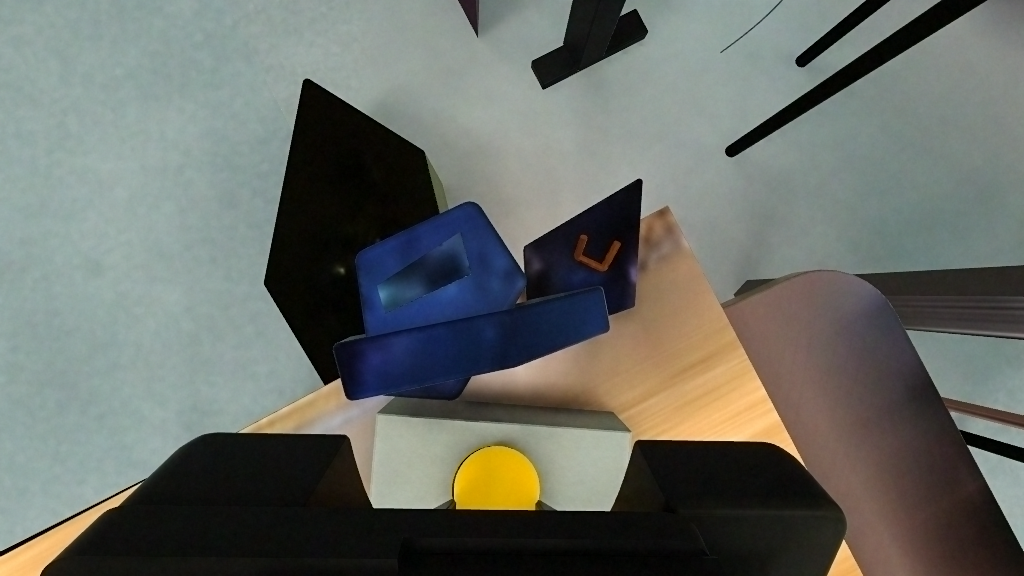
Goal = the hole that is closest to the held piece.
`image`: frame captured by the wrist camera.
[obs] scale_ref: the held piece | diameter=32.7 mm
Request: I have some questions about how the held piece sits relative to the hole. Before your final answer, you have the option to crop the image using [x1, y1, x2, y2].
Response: [380, 376, 580, 576]
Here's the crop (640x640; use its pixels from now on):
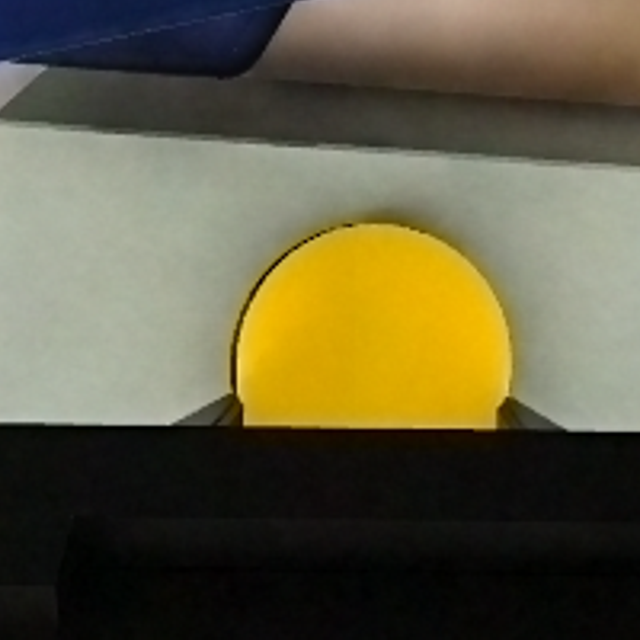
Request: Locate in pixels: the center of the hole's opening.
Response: (371, 365)
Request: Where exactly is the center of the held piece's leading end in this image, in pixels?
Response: (374, 357)
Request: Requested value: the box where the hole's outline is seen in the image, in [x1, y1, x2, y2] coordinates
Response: [230, 224, 511, 507]
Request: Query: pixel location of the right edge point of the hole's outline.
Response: (512, 371)
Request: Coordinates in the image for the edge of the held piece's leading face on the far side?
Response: (367, 494)
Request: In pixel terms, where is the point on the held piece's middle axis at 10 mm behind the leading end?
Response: (372, 402)
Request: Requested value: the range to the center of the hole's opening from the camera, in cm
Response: 17.5 cm
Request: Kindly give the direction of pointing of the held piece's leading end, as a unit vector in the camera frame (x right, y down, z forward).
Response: [-0.01, 0.00, 1.00]
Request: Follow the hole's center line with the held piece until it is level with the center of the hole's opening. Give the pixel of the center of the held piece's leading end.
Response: (374, 352)
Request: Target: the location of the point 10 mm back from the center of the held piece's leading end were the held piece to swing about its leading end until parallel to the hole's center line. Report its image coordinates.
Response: (372, 399)
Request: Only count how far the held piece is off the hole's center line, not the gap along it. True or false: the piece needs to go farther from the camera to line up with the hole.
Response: True
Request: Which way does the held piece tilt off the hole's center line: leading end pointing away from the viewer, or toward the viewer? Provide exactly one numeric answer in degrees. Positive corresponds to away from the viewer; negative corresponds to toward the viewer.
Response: -1
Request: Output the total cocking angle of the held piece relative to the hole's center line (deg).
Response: 1°
